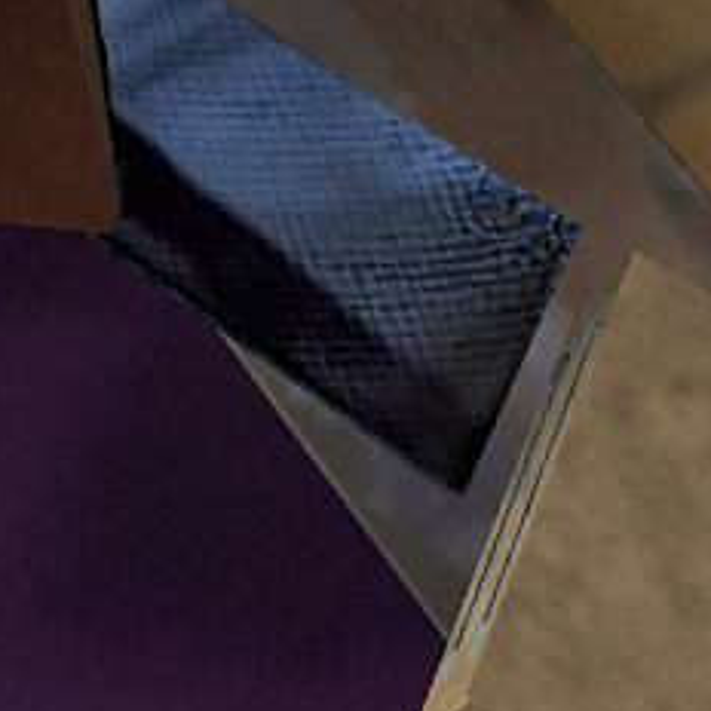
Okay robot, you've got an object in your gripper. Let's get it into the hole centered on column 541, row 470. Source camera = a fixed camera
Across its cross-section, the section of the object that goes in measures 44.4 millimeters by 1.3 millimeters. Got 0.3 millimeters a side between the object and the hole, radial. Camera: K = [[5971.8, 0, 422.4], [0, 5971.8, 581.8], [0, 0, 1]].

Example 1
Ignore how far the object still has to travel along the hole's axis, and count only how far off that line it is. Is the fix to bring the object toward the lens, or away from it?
Toward the lens, 21.3 mm.
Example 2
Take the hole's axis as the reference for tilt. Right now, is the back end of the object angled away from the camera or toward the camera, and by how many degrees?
Toward the camera, 4 degrees
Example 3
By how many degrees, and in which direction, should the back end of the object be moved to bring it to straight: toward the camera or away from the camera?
4°, away from the camera
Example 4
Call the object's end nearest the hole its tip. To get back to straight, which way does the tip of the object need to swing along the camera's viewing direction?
Toward the camera
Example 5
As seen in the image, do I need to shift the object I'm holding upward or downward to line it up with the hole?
downward
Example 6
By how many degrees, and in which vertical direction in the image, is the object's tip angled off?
4° down
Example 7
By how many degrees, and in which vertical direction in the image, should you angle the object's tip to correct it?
4° up
